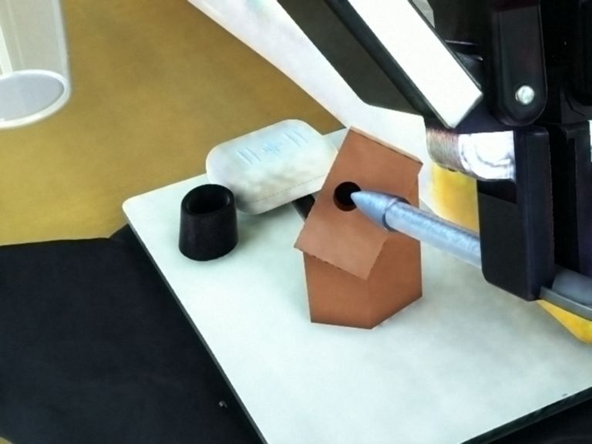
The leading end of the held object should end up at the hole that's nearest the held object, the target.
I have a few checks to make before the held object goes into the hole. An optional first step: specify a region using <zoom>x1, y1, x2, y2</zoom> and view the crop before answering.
<zoom>310, 140, 410, 240</zoom>
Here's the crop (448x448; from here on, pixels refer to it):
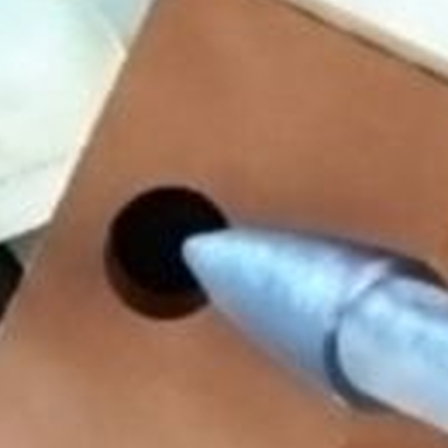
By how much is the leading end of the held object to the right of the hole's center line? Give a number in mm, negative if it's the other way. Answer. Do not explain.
+1.8
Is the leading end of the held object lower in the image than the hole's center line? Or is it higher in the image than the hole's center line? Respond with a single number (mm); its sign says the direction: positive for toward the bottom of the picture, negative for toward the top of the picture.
-0.4
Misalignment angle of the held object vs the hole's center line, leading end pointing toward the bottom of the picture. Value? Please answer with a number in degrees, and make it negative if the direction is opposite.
-5
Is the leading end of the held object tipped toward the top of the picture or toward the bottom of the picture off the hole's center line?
up
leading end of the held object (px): (194, 249)
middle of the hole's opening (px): (168, 253)
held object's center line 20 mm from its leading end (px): (324, 305)
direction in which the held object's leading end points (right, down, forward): [-0.37, -0.20, 0.91]
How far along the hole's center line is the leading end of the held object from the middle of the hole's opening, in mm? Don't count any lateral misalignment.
Unclear when looking along the axis: about 0 to 23 mm. A look from the side would help.
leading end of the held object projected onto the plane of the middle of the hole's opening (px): (195, 247)
